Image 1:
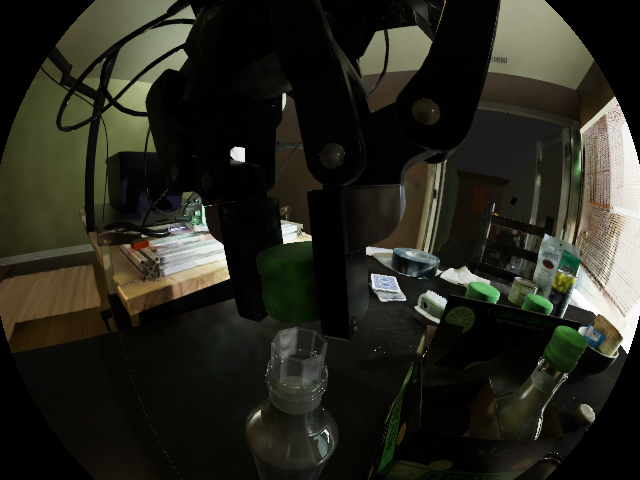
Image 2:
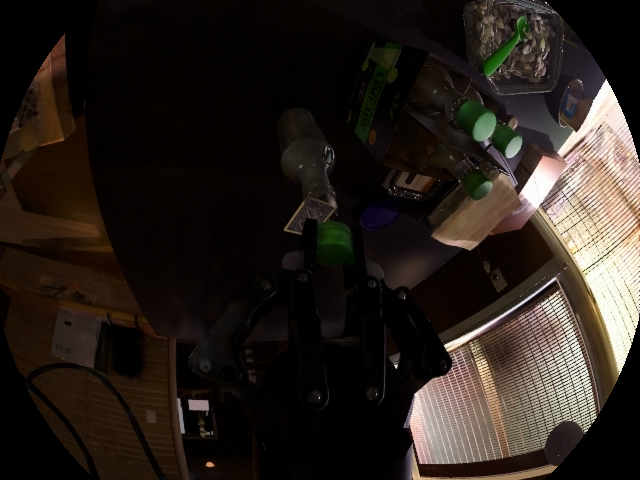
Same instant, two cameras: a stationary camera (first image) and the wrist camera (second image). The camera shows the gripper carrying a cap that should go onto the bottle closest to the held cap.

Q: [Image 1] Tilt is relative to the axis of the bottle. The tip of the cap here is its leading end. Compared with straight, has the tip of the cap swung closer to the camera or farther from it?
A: closer

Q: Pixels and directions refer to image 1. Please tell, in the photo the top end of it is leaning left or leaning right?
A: left
